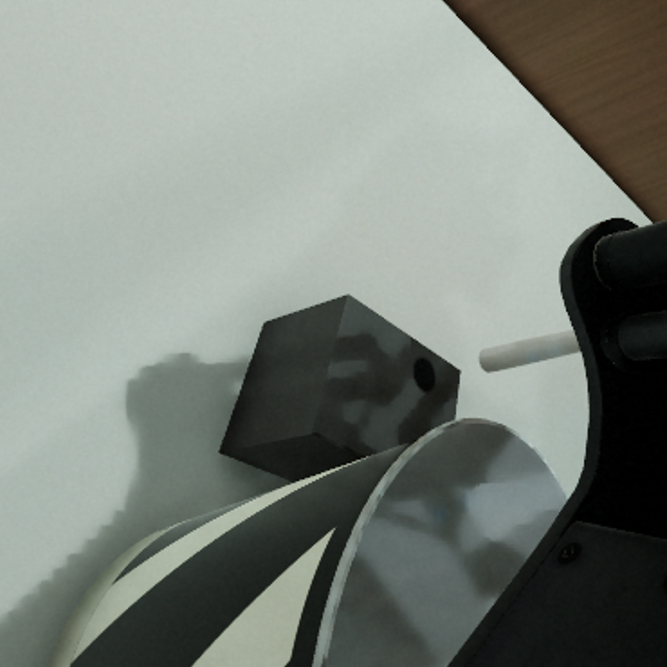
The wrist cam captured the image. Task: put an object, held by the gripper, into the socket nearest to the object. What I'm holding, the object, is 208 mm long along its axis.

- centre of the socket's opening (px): [424, 374]
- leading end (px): [487, 360]
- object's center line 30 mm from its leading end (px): [557, 345]
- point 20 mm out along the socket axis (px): [474, 363]
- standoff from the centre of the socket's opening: 21.4 mm
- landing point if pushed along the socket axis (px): [434, 373]
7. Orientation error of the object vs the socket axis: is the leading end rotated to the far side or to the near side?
far side
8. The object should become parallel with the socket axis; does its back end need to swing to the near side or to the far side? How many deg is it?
far side, 14.7°
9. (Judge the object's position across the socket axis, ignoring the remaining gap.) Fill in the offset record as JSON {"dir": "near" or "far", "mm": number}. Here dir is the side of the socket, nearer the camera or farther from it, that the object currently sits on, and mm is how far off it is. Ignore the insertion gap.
{"dir": "far", "mm": 5.4}
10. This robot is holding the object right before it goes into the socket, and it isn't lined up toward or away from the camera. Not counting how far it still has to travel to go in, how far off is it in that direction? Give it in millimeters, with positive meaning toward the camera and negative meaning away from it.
-5.4 mm
